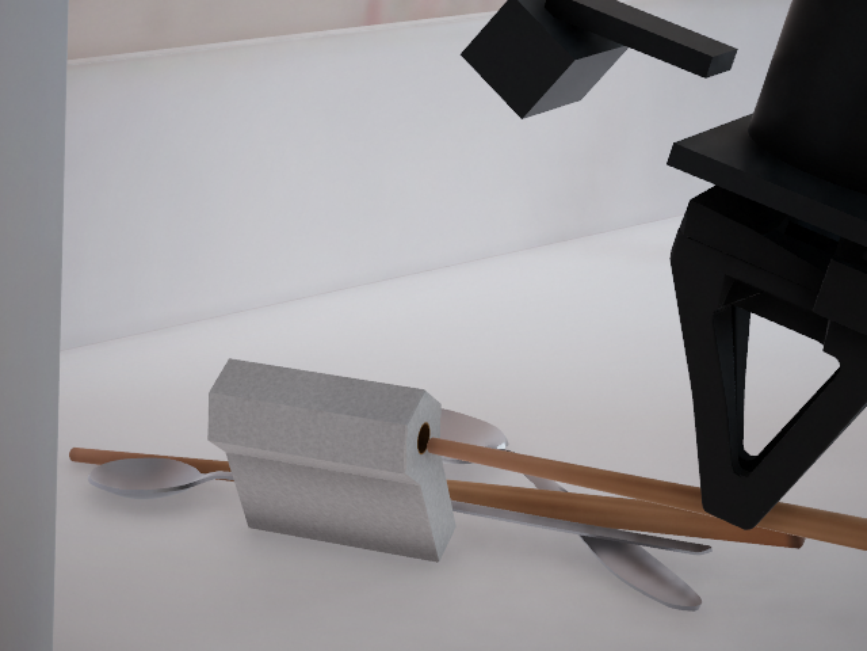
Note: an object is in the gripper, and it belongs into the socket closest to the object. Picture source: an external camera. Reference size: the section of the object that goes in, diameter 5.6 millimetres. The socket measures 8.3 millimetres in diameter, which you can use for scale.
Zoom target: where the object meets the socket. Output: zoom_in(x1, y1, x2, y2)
zoom_in(390, 380, 530, 520)
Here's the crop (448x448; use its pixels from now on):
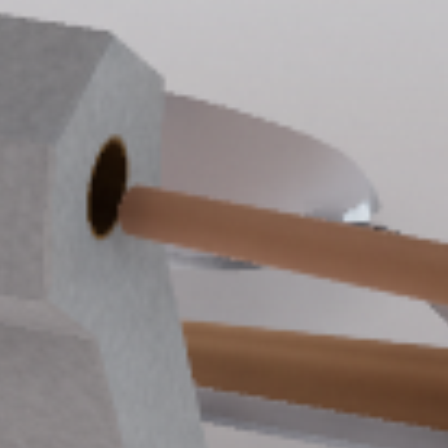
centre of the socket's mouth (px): [107, 188]
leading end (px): [125, 208]
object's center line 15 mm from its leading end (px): [284, 240]
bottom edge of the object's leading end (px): [120, 234]
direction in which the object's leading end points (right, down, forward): [-0.91, -0.17, 0.37]
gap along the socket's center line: 1.7 mm
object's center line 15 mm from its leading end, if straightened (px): [285, 235]
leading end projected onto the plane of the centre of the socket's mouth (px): [107, 205]
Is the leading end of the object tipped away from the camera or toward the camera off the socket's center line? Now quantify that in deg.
0°
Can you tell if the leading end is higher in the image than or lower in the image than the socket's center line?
lower
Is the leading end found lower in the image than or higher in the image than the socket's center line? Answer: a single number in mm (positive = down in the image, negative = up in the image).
+1.5
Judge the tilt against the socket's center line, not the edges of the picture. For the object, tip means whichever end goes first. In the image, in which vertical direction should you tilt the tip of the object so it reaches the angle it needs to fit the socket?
Down
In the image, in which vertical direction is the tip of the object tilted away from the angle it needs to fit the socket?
Up
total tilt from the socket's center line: 2°
